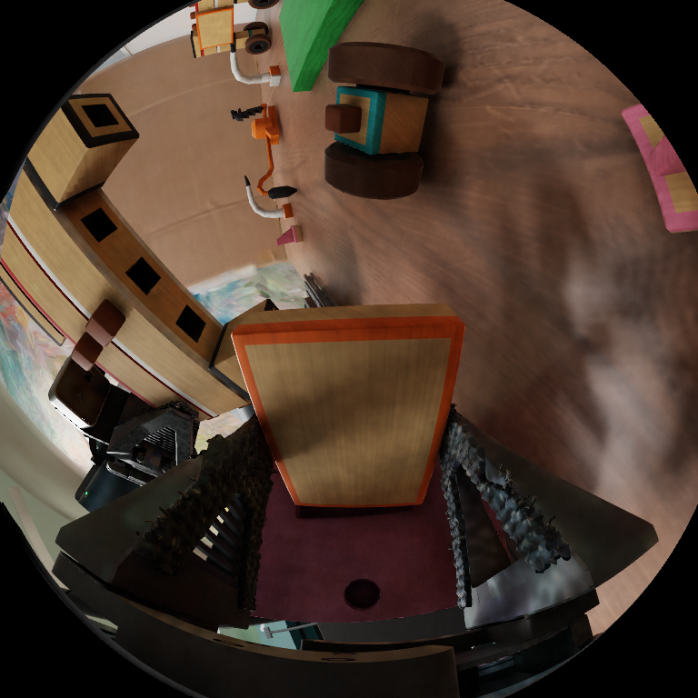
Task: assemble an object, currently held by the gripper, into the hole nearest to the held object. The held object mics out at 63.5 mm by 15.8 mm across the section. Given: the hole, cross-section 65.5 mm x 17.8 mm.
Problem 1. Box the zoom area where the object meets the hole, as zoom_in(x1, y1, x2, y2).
zoom_in(220, 220, 570, 570)
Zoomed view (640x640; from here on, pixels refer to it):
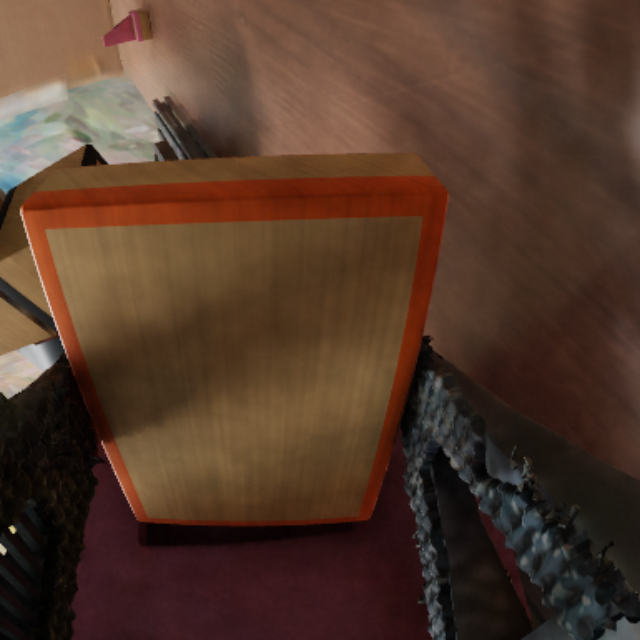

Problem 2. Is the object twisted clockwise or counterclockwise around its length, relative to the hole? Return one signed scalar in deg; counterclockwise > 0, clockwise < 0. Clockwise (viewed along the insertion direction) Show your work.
Across its leading end, its midline runs from (140, 499) to (367, 497)
Matched to the hole, that would run from (139, 507) to (365, 489)
So it's rolled about 5° clockwise
Final answer: -5

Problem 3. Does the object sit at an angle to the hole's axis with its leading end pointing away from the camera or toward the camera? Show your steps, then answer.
If it were straight, the object would be seen about 18° from end-on
It's seen about 29° from end-on
Its rear end leans 29 - 18 = 11° away from the camera, so its leading end points toward the camera
Final answer: Toward

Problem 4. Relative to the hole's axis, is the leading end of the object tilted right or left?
Left

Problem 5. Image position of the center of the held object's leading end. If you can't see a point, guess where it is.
(253, 503)

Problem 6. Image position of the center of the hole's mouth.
(246, 515)

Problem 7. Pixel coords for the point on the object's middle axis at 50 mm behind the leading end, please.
(244, 385)

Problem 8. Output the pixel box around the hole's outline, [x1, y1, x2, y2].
[138, 475, 359, 546]

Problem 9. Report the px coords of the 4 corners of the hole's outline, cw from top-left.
(139, 493), (349, 475), (359, 528), (138, 546)

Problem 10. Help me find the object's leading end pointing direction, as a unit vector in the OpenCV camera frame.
[0.06, 0.87, 0.49]

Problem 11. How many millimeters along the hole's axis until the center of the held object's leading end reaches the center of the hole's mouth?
12.3 mm

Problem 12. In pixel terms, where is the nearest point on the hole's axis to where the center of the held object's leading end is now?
(243, 503)

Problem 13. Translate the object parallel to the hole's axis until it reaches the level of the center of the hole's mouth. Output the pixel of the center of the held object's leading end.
(255, 514)

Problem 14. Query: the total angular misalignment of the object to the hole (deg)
11 degrees
